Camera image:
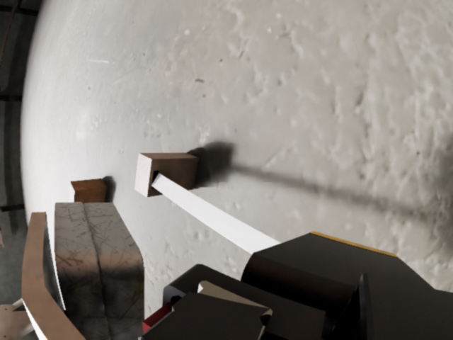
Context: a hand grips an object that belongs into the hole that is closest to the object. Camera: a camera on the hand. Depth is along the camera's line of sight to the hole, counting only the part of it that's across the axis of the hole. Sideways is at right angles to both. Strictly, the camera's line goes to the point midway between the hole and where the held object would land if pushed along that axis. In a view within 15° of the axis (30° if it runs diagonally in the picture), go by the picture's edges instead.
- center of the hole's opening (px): (155, 180)
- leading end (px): (155, 179)
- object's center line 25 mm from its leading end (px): (168, 188)
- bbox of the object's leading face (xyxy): [151, 172, 160, 186]
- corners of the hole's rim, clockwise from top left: (153, 170), (159, 170), (156, 188), (151, 189)
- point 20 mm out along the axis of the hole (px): (168, 187)
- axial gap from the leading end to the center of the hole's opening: 0.9 mm
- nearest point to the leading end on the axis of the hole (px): (155, 180)
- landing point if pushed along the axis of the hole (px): (155, 179)
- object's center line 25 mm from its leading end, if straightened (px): (172, 188)
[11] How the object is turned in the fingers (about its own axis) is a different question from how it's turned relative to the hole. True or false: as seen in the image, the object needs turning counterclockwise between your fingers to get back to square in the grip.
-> True
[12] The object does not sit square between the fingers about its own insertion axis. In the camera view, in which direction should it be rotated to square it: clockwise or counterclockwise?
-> Counterclockwise
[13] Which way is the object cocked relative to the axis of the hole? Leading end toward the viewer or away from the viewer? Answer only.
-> away
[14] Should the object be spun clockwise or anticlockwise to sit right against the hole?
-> anticlockwise
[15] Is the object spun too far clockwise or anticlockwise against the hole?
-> clockwise
